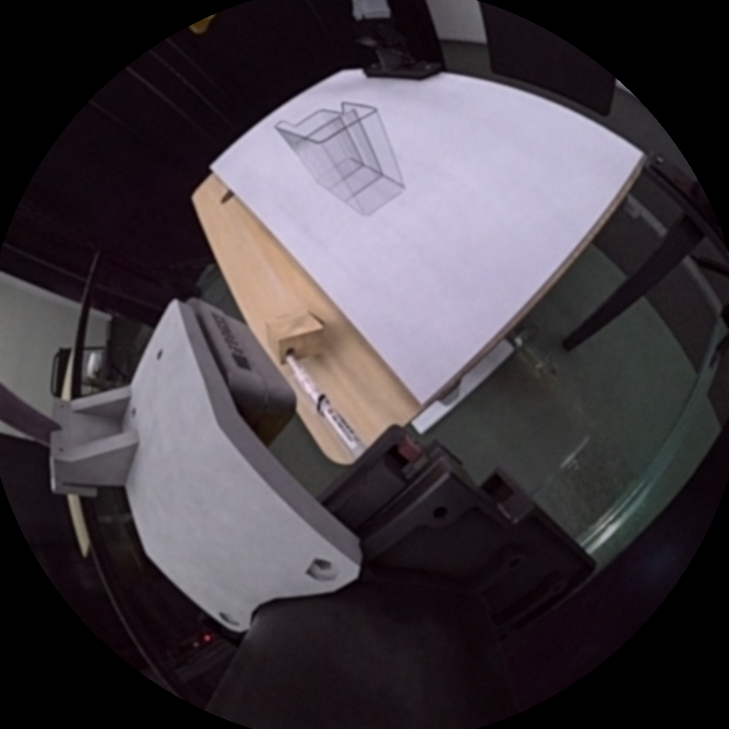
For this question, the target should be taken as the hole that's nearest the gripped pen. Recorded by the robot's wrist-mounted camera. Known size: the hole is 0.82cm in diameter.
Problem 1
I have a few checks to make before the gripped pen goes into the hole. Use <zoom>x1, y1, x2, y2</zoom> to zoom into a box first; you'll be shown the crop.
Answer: <zoom>240, 300, 340, 400</zoom>
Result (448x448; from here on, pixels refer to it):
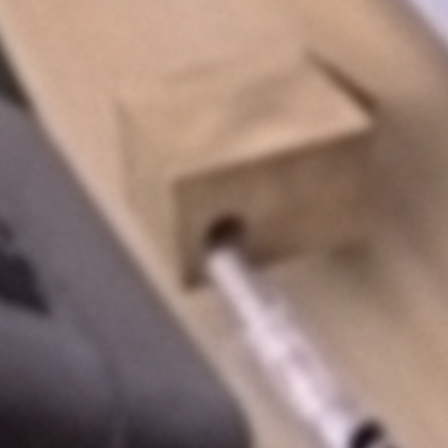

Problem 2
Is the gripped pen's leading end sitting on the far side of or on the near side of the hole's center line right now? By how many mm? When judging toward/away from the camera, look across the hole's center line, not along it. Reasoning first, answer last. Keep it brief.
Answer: Leading end at [216, 256], hole at [225, 234]
Gap along the axis ≈ 1.1 mm
Pushed straight in, it lands at [214, 252]
Its miss has a component of 9.1 px to the far side
Scale that way ≈ 4.17 px/mm
Offset = 9.1 / 4.17 = 2.2 mm
Answer: Far side, 2.2 mm

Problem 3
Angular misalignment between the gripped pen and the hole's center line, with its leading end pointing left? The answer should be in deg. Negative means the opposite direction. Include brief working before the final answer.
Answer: Leading end at [216, 256]
30 mm back along its center line: [291, 361]
If it were straight, that would be at [286, 362]
The difference has a component of 5.1 px right
At about 6.2 px/mm, that's 5.1 / 6.2 = 0.8 mm
Its back end leans asin(0.8 / 30) = 2° that way, so its leading end points left
Answer: 2

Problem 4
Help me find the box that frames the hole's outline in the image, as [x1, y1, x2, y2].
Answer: [204, 214, 247, 253]

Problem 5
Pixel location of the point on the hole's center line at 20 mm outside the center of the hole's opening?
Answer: [271, 301]

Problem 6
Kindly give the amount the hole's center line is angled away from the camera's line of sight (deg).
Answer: 42°

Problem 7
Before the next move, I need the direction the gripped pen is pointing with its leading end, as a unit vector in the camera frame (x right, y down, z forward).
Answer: [-0.59, -0.58, 0.57]

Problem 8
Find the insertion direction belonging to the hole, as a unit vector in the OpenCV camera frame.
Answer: [-0.56, -0.58, 0.58]
